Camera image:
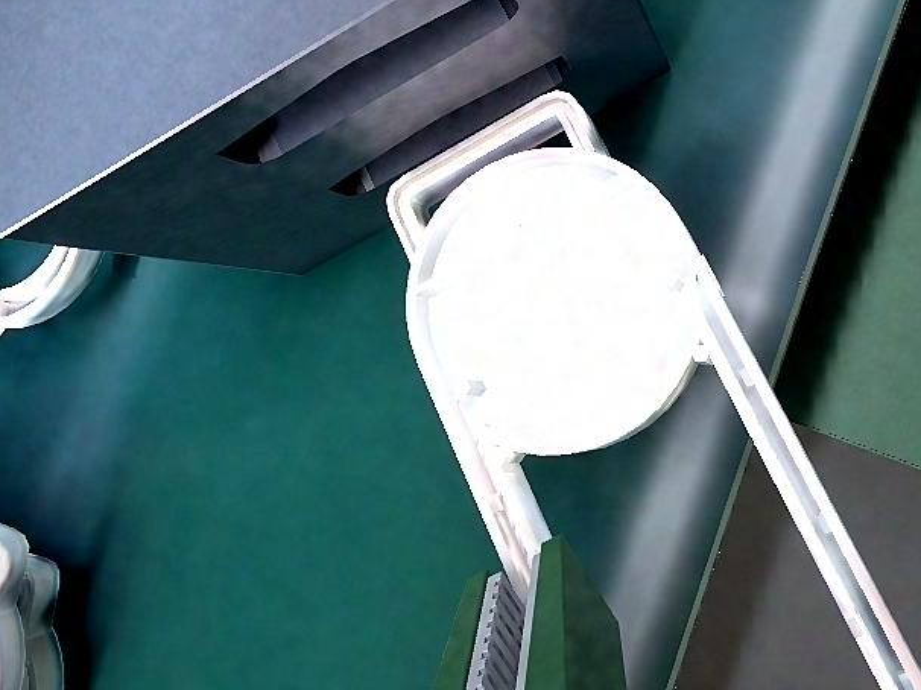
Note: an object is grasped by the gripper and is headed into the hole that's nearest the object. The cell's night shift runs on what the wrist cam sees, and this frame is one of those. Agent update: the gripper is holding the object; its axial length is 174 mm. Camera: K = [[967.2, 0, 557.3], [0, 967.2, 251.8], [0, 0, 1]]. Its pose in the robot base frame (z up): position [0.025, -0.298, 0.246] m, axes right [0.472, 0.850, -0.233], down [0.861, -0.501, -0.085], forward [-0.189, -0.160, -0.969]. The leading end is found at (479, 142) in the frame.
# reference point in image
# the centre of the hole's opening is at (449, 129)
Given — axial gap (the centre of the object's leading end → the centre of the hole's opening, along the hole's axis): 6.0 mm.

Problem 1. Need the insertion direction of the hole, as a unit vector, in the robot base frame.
[-1.00, 0.04, 0.00]

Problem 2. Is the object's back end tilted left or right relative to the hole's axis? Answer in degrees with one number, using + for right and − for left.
-1

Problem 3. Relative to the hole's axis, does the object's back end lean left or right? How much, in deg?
Left, 1 deg

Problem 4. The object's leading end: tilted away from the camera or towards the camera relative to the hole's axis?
Away

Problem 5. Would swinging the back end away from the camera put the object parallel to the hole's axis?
Yes

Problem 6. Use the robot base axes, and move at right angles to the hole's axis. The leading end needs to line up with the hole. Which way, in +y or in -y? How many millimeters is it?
-y, 4.6 mm

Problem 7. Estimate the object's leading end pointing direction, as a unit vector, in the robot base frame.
[-1.00, 0.03, -0.09]
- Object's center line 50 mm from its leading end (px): (574, 342)
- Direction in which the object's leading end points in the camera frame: [-0.42, -0.87, 0.27]
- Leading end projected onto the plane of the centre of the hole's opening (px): (468, 119)
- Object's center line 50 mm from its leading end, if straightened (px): (577, 344)
